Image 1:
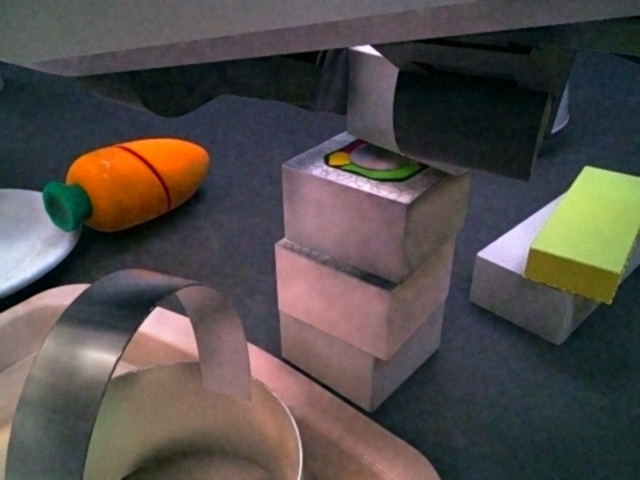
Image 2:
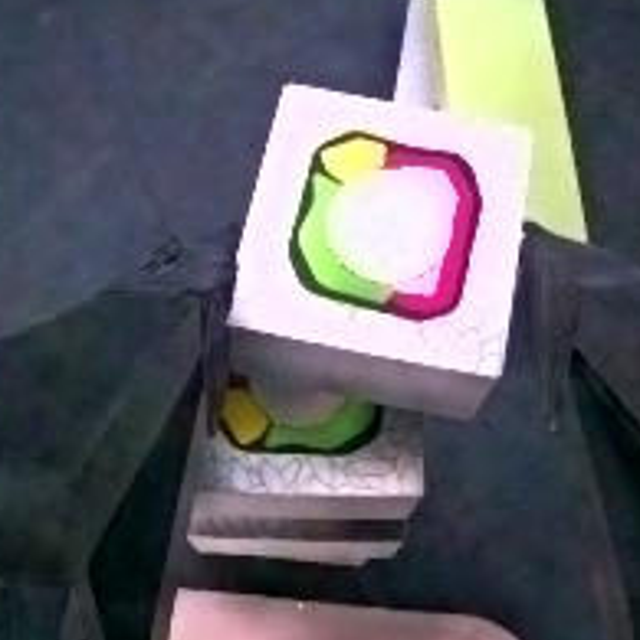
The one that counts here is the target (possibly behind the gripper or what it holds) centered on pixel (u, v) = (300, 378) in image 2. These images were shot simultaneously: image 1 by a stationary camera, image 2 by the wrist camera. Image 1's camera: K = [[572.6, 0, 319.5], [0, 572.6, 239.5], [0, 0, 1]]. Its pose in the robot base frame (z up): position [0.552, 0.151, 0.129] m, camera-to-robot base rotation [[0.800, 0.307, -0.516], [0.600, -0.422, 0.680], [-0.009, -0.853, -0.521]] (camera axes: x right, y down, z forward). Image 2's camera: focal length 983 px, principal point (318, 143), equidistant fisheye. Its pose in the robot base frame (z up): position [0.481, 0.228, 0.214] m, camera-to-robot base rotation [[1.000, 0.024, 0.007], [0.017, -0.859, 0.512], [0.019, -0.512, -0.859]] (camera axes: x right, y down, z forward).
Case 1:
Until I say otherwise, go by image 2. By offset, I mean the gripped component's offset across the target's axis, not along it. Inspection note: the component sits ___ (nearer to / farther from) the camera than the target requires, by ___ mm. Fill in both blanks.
Farther from, 15.3 mm

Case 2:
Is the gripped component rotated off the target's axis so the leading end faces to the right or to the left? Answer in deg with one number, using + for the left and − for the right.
0

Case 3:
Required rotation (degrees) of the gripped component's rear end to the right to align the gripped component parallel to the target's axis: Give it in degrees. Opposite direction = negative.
0

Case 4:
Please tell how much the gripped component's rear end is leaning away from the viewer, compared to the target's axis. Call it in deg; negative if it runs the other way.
-1

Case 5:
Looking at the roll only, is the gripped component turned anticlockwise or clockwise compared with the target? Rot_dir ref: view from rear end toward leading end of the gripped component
Clockwise

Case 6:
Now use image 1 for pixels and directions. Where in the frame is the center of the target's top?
(379, 156)

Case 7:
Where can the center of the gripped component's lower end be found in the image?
(443, 136)

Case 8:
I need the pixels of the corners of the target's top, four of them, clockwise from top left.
(278, 162), (358, 122), (476, 150), (408, 202)

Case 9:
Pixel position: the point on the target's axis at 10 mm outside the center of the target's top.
(381, 120)

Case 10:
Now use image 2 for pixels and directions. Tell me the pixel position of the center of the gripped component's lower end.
(374, 285)

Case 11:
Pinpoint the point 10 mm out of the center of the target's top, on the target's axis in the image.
(300, 357)

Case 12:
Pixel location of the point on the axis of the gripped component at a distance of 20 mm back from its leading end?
(384, 231)

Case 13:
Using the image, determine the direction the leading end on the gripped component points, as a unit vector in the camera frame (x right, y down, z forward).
[-0.02, 0.50, 0.87]

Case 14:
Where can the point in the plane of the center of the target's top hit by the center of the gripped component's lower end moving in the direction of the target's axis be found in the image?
(372, 294)

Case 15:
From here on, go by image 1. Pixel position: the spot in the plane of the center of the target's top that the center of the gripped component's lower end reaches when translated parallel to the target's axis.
(442, 149)

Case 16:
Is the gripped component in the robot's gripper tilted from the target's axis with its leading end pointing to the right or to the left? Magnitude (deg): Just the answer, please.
0°
